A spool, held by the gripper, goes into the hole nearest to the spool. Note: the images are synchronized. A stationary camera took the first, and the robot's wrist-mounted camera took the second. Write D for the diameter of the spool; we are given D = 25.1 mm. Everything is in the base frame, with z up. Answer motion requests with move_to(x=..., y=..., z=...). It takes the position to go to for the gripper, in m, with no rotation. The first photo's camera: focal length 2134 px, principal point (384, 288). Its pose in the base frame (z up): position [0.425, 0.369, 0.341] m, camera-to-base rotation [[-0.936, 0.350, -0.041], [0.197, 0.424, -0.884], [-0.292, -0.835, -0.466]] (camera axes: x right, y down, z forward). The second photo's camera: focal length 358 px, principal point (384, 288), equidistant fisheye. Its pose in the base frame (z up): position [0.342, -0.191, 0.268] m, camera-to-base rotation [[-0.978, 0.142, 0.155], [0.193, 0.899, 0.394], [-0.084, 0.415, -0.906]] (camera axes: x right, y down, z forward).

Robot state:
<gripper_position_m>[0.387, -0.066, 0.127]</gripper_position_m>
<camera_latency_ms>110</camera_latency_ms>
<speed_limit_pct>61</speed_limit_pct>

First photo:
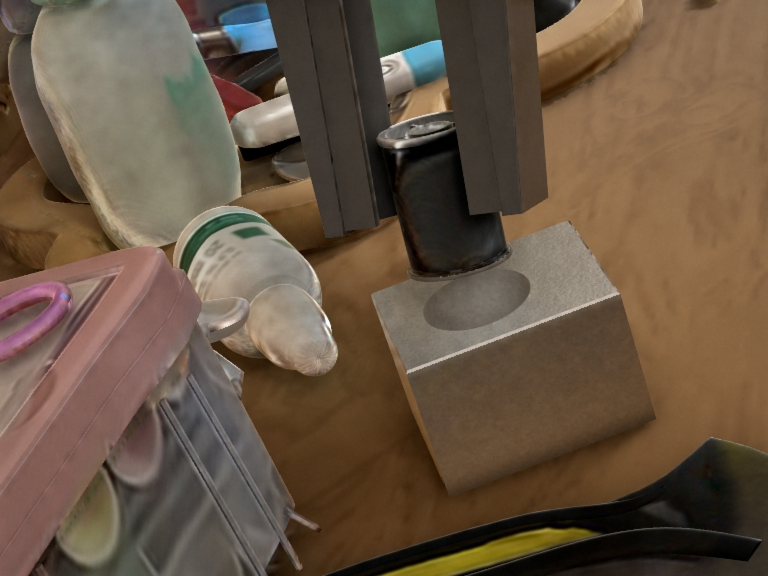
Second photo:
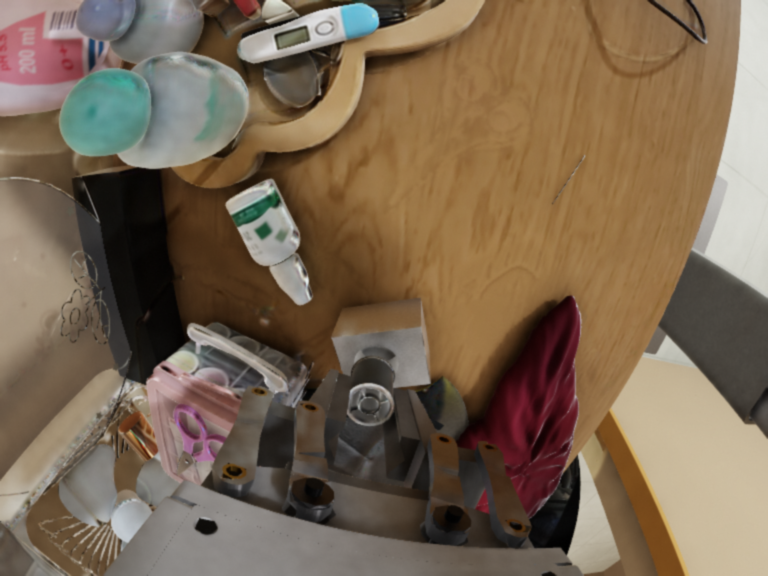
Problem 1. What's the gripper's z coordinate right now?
0.127

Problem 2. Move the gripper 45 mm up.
move_to(x=0.387, y=-0.066, z=0.172)
